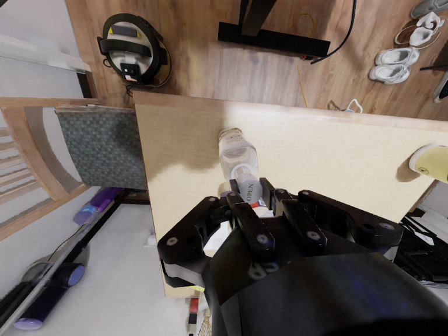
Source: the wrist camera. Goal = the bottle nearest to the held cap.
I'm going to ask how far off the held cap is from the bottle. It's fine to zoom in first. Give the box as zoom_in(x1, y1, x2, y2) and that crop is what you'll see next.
zoom_in(220, 130, 320, 230)
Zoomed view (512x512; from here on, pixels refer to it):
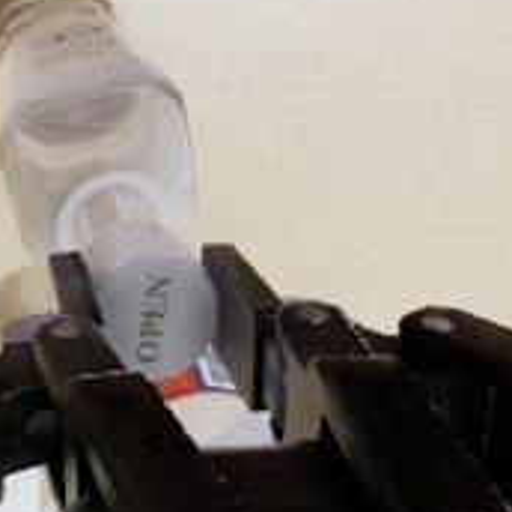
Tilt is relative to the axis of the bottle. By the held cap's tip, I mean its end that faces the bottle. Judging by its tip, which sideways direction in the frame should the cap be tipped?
Right
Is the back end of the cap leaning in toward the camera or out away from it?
toward
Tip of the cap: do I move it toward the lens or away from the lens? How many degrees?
Toward the lens, 11°
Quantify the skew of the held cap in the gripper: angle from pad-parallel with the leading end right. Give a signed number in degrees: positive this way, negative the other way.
0
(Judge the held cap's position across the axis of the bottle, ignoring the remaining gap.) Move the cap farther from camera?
No
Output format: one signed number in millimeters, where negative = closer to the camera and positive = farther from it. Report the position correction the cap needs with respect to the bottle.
-3
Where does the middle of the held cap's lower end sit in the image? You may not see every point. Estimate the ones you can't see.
(135,283)
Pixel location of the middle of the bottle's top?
(129,265)
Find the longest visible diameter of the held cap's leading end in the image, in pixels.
128
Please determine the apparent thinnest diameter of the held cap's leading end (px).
118
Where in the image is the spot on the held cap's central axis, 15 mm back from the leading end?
(147,307)
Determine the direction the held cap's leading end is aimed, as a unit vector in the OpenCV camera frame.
[-0.03, -0.24, 0.97]
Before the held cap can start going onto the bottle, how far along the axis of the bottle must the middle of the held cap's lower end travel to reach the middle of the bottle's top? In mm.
4 mm
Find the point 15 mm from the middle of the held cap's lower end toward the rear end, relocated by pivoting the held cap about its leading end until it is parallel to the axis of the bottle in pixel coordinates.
(147,319)
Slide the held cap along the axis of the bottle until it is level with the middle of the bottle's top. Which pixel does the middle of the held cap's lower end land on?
(132,274)
